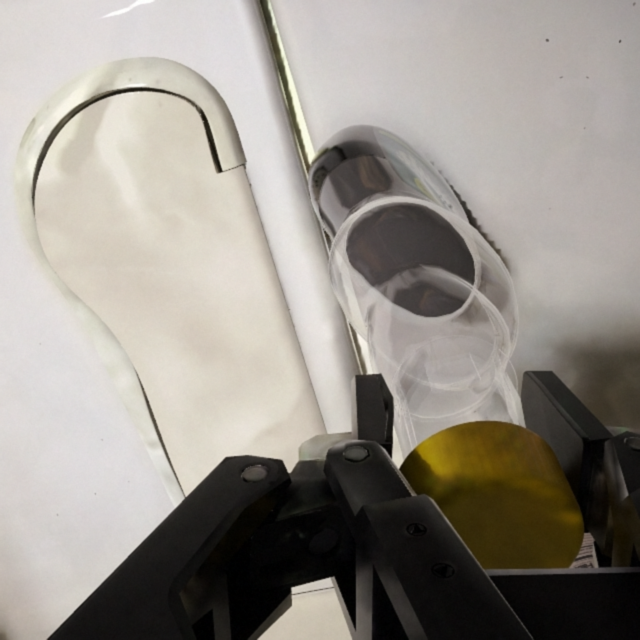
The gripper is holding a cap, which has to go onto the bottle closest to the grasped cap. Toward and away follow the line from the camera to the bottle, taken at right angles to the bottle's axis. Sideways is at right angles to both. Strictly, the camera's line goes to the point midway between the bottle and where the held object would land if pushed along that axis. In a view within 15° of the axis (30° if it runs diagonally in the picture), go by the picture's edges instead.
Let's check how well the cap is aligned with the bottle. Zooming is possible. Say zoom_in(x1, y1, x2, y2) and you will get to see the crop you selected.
zoom_in(310, 290, 610, 590)
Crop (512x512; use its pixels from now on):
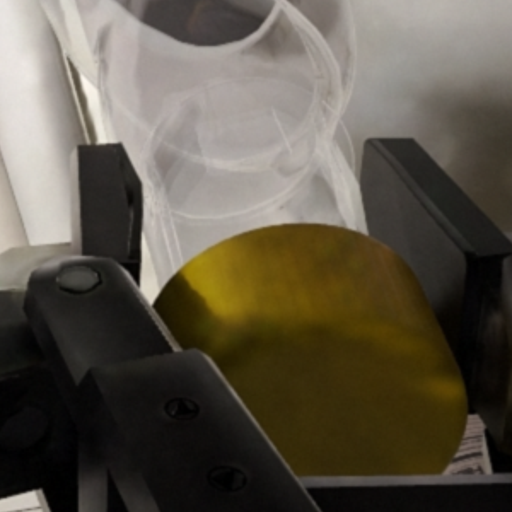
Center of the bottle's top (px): (267, 243)
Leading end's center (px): (283, 333)
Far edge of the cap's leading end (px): (316, 427)
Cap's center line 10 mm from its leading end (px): (302, 394)
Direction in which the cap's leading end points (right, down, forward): [-0.01, -0.48, 0.87]

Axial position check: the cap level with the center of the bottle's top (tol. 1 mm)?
No
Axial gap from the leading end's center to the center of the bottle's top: 19.5 mm
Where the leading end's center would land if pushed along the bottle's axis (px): (254, 245)
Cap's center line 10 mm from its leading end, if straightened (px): (301, 387)

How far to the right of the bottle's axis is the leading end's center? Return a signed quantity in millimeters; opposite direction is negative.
-1.8

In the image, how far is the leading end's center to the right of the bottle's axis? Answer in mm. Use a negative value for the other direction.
-1.8

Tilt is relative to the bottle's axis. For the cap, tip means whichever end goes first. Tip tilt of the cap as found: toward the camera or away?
As found, the tip is tilted 5° toward the camera.
